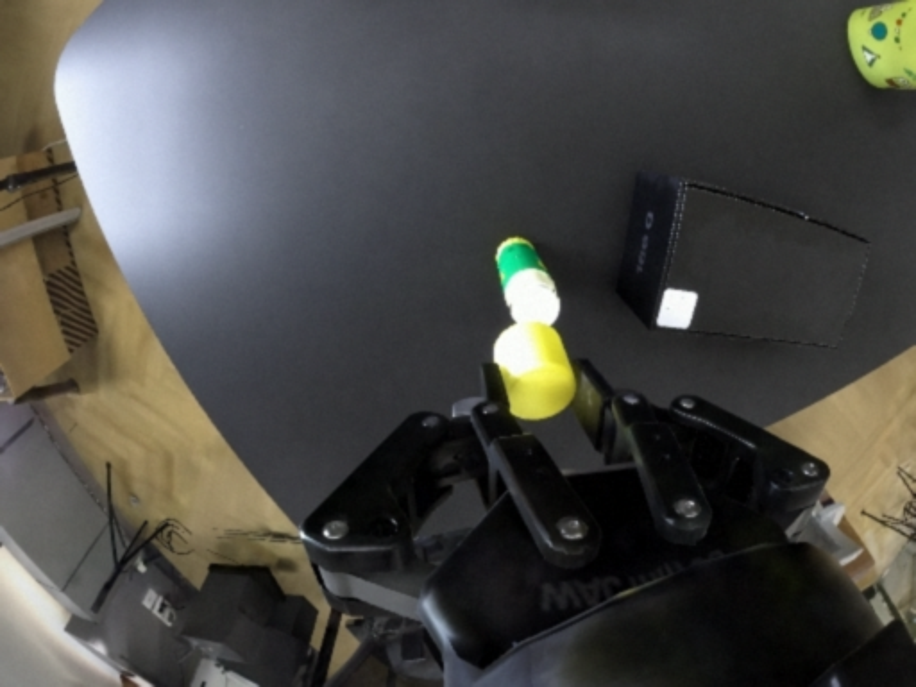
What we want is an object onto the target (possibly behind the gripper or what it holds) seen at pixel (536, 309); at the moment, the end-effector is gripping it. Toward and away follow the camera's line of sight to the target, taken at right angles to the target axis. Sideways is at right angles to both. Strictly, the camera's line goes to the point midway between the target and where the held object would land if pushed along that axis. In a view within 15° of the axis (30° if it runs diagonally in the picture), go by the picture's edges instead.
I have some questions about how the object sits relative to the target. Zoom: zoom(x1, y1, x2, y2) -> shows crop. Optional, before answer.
zoom(430, 250, 610, 430)
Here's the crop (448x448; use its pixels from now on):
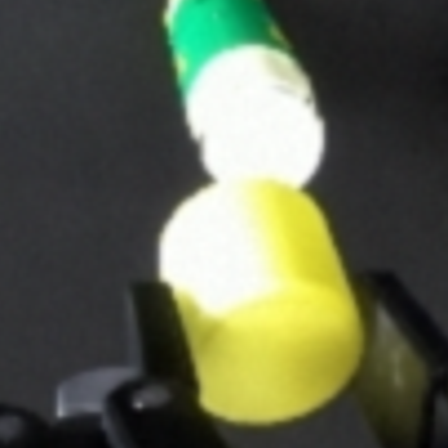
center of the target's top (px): (265, 147)
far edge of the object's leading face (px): (264, 310)
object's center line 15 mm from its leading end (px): (258, 303)
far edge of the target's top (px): (281, 199)
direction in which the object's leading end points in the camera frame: [-0.03, -0.59, 0.81]
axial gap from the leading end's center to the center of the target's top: 35.5 mm
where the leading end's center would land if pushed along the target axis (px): (224, 171)
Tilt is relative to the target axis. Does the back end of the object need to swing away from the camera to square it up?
No
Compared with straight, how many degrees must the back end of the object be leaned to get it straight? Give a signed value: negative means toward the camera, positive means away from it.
-10°
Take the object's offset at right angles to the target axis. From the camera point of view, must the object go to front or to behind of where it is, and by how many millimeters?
To front, 2.3 mm
